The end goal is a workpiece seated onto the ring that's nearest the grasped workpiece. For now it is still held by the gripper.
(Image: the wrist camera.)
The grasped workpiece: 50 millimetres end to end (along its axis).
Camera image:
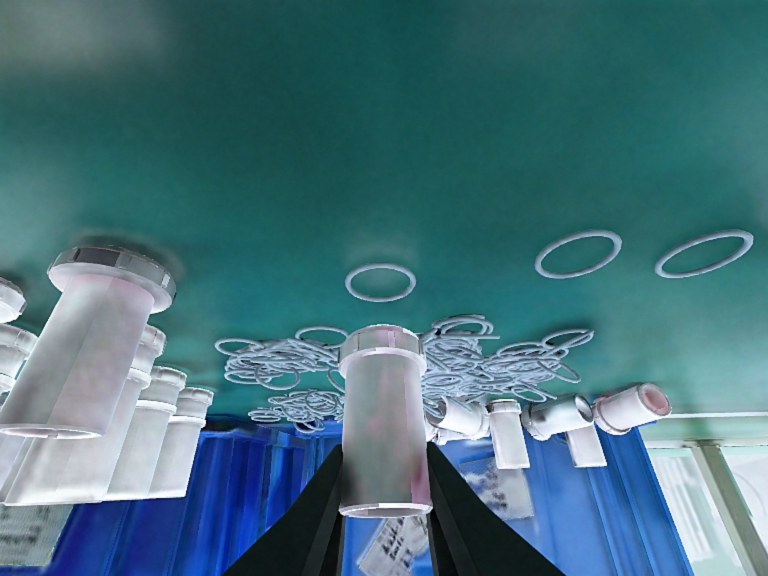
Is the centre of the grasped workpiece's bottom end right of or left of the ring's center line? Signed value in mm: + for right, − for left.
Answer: 0.1
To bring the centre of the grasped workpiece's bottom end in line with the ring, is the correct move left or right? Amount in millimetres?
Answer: 0.1 mm left
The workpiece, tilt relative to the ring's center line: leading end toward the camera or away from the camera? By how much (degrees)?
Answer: 9 degrees away
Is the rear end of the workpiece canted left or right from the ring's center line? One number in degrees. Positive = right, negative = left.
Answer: 0
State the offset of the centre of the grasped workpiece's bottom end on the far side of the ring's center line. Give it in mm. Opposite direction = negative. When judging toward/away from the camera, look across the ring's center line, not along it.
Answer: 15.4
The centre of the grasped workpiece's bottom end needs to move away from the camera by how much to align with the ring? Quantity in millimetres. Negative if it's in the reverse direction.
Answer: -15.4
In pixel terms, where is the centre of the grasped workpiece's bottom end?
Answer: (382, 343)
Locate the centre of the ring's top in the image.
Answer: (380, 285)
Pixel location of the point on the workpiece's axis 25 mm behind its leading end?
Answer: (383, 414)
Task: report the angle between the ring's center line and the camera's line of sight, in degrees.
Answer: 59
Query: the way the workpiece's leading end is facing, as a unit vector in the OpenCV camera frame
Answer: [-0.02, -0.77, 0.64]
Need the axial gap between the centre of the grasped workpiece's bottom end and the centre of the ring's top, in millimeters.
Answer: 15.1
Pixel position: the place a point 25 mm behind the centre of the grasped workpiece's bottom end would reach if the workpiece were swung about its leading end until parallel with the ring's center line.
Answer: (384, 417)
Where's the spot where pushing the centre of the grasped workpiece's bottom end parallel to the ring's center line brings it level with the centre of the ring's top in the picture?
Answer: (381, 306)
